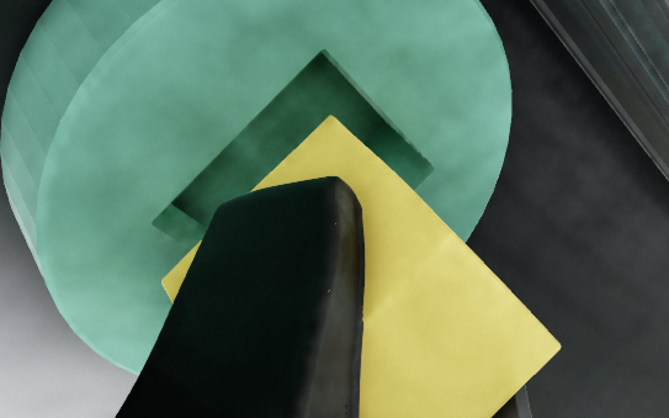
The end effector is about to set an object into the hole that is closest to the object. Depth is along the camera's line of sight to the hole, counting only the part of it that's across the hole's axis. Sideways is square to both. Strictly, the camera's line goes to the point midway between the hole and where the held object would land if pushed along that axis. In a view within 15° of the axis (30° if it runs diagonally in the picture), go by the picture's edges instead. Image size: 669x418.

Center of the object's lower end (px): (311, 251)
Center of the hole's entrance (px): (305, 193)
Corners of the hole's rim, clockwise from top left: (323, 46), (436, 167), (291, 314), (149, 223)
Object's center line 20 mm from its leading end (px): (371, 326)
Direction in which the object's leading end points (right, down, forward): [-0.51, -0.52, 0.68]
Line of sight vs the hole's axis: 43.1°
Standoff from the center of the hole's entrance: 8 mm
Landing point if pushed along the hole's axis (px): (290, 225)

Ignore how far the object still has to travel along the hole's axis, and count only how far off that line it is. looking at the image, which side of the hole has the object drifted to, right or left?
left

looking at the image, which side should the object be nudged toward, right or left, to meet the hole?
right

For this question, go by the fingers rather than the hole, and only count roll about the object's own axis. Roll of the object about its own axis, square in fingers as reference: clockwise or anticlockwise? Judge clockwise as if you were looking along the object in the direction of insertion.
Clockwise

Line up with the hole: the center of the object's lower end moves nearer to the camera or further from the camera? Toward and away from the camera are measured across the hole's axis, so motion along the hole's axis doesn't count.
Nearer

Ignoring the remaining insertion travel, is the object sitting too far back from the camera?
Yes.

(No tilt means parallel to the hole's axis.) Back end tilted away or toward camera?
toward

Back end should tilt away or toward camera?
away

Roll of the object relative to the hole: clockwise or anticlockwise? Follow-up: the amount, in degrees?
Clockwise, 1.5°

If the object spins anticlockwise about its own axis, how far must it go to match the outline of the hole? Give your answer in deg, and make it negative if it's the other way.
1.5

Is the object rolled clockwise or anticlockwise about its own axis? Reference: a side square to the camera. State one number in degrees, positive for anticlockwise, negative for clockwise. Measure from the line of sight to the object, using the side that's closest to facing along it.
8.3
